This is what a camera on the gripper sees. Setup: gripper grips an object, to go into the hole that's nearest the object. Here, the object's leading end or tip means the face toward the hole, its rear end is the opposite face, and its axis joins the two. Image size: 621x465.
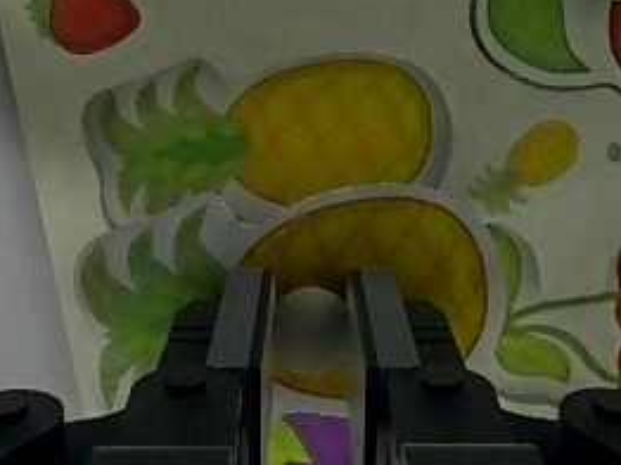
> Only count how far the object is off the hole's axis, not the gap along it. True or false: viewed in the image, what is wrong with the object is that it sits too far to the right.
True

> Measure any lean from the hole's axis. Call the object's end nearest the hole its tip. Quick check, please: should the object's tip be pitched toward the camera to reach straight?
Yes

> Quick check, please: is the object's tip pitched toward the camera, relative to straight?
No

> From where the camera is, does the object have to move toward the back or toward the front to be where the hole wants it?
front

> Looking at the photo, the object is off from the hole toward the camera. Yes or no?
No

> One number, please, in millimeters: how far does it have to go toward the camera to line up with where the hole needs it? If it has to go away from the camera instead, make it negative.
+10 mm
